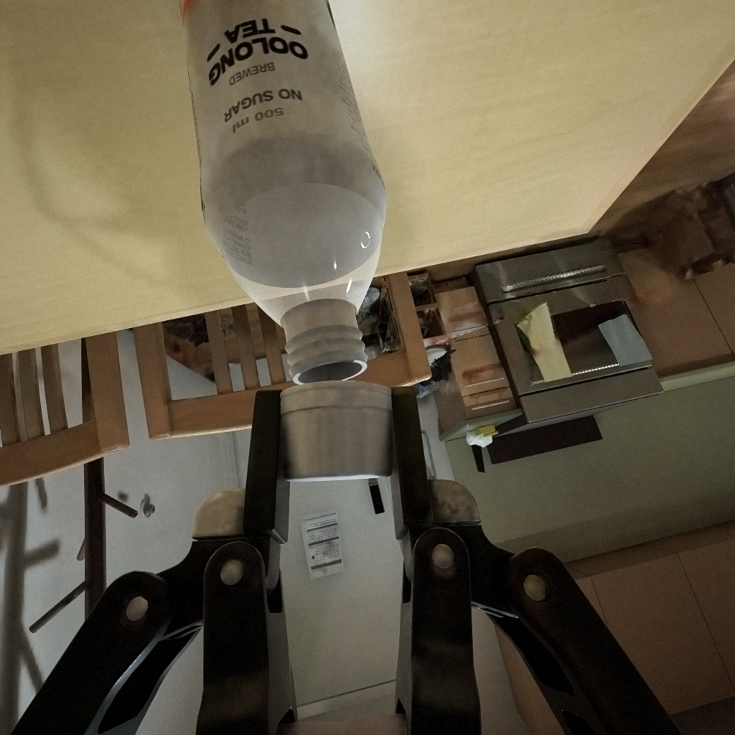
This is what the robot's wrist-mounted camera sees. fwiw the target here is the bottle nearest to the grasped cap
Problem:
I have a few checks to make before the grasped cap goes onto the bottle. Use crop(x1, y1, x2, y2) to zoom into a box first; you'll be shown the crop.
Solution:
crop(240, 280, 480, 520)
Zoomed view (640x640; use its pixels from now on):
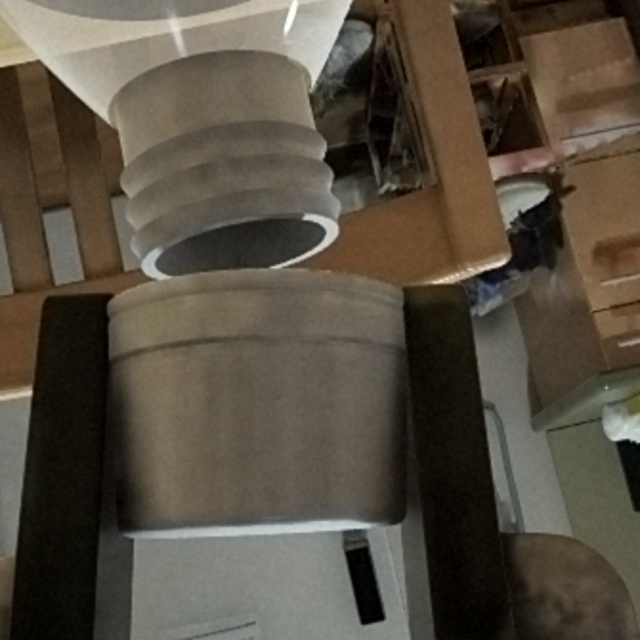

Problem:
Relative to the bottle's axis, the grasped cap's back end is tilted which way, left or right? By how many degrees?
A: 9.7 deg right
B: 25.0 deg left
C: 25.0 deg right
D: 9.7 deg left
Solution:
D

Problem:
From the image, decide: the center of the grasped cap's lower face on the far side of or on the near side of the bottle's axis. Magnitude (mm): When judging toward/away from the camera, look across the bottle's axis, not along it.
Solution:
14 mm to the near side
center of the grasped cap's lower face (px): [258, 308]
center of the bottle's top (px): [241, 250]
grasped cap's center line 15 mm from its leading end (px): [262, 448]
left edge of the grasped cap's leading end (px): [106, 314]
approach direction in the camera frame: [-0.22, -0.93, 0.29]
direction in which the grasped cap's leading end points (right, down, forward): [-0.05, -0.95, 0.30]
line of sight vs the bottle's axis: 73.1 deg
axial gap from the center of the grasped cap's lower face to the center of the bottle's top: 11 mm
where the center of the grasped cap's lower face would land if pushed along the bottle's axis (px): [239, 213]
